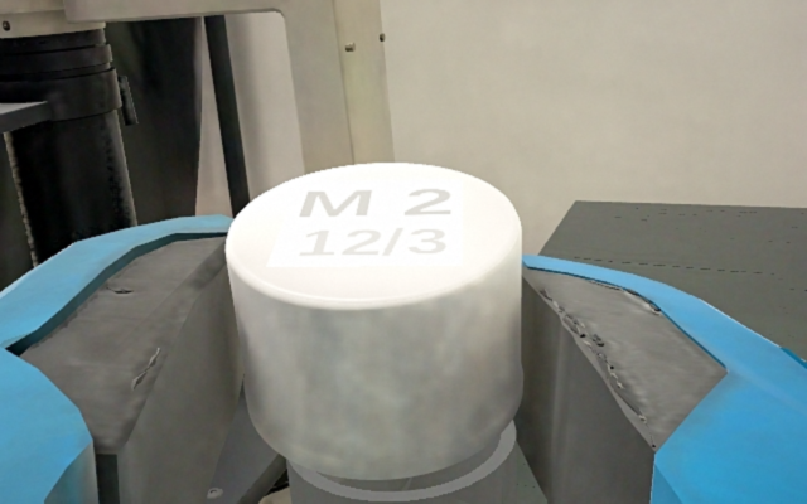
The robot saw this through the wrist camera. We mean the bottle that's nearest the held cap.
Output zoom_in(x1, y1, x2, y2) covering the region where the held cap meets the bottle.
zoom_in(200, 84, 620, 504)
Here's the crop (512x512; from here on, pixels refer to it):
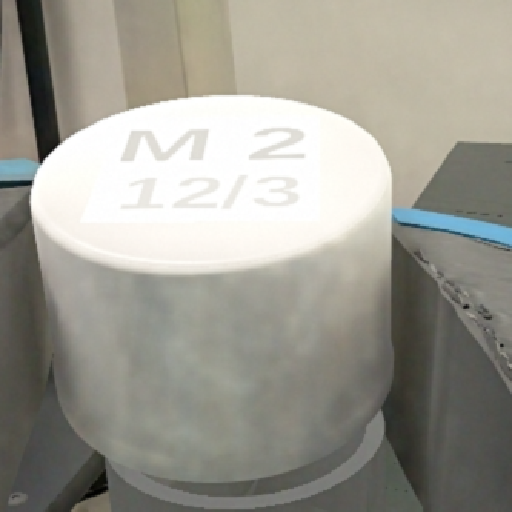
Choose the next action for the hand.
Tilt the held cap's rear end 11 deg further from the camera, pivoting on its lower end. Shift the held cap 1.7 mm to the right and 1.8 mm nearer to the camera. Then guide it straight on.
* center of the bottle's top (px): [243, 422]
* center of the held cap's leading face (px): [225, 357]
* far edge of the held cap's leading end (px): [218, 265]
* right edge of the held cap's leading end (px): [391, 344]
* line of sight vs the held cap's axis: 51 deg
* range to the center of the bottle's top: 12.8 cm
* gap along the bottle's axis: 8.2 mm
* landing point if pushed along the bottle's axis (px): [229, 416]
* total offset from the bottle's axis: 2.5 mm
